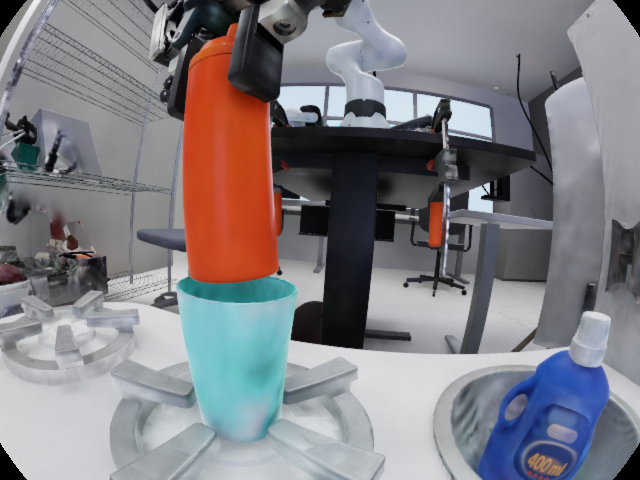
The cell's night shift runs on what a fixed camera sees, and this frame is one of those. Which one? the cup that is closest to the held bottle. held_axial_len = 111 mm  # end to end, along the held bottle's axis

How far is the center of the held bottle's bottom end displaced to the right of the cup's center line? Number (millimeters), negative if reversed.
-1.1

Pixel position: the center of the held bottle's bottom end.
[234, 273]

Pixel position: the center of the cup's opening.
[236, 285]

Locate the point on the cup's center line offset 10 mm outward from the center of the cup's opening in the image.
[237, 260]

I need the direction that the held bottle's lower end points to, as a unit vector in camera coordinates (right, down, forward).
[0.04, 0.99, 0.10]

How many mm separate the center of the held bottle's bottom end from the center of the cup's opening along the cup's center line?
4.8 mm

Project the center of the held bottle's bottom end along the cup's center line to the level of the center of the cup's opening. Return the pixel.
[234, 284]

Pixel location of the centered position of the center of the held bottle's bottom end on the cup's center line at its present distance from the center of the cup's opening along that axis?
[237, 273]
